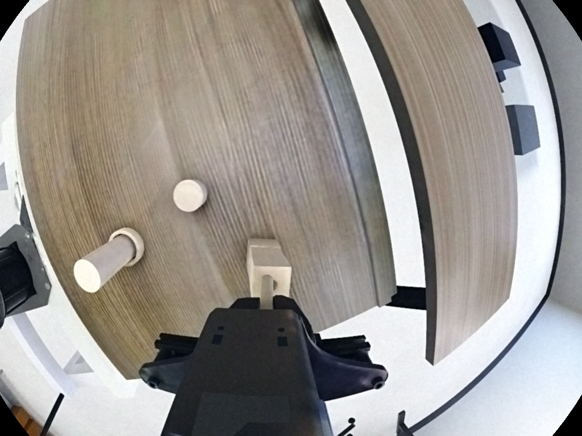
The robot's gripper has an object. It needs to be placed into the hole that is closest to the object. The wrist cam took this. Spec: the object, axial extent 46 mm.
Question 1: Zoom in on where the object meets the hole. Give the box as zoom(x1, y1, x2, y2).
zoom(210, 230, 310, 330)
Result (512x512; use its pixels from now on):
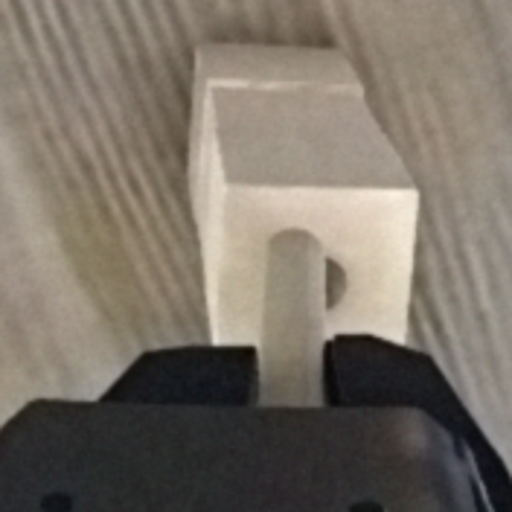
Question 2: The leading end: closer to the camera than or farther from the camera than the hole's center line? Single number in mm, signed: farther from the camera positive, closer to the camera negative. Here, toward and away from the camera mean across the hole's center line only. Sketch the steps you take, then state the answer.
Leading end at [294, 252], hole at [315, 284]
Gap along the axis ≈ 2.8 mm
Pushed straight in, it lands at [291, 244]
Its miss has a component of 45.4 px closer to the camera
Scale that way ≈ 6.04 px/mm
Offset = 45.4 / 6.04 = 7.5 mm
Final answer: -7.5
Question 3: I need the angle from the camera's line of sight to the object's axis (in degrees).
30°
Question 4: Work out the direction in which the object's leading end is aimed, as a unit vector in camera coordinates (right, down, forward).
[-0.08, -0.26, 0.96]
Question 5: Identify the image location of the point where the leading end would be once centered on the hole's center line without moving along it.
[318, 293]
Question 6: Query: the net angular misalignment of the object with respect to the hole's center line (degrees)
10°
